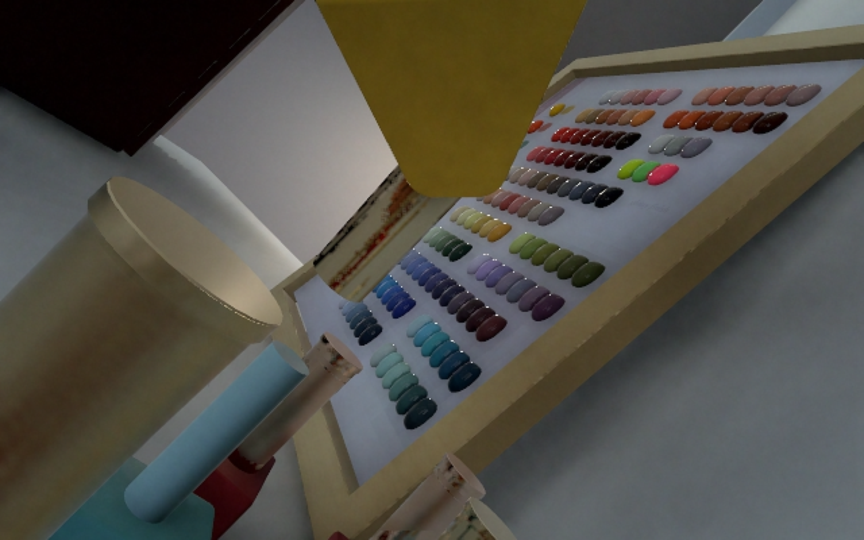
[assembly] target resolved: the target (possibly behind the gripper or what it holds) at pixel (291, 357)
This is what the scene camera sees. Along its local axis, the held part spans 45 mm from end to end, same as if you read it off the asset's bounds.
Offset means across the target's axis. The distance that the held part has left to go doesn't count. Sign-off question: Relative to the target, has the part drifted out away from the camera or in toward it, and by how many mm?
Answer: Out away from the camera, 3.8 mm
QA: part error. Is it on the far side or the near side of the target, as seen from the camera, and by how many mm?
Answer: Far side, 3.8 mm
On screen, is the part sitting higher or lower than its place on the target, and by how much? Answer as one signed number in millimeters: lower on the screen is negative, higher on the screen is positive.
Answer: +4.2 mm
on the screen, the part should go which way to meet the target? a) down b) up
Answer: a
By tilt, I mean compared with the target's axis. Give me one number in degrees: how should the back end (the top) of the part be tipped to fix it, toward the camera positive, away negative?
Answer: -14°
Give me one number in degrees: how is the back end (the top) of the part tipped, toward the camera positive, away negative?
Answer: +14°
